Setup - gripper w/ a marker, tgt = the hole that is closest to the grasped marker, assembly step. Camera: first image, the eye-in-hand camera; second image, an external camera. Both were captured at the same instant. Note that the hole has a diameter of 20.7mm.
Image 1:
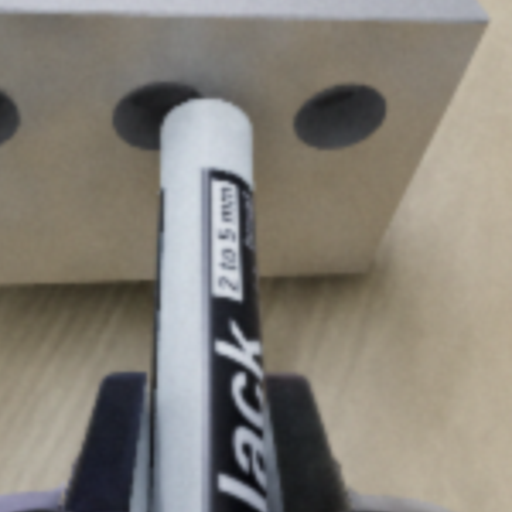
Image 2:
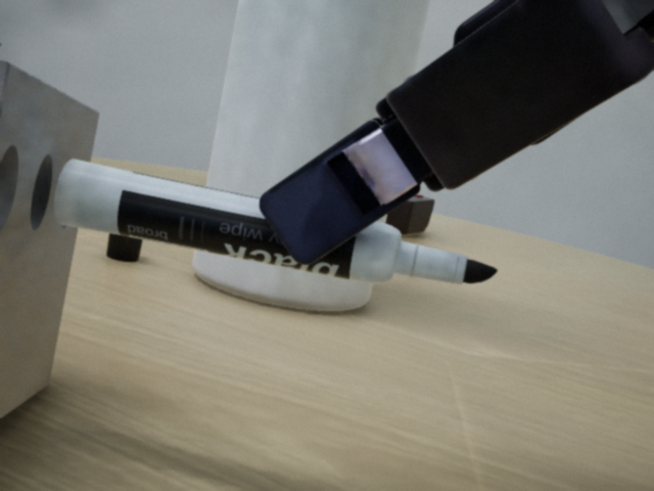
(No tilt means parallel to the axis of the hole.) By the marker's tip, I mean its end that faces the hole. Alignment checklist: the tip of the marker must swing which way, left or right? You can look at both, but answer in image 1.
left

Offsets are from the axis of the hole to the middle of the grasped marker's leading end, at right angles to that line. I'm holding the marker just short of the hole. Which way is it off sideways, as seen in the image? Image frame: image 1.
Right.

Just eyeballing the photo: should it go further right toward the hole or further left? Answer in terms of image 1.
It should go further left.

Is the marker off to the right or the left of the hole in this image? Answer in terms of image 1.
The right
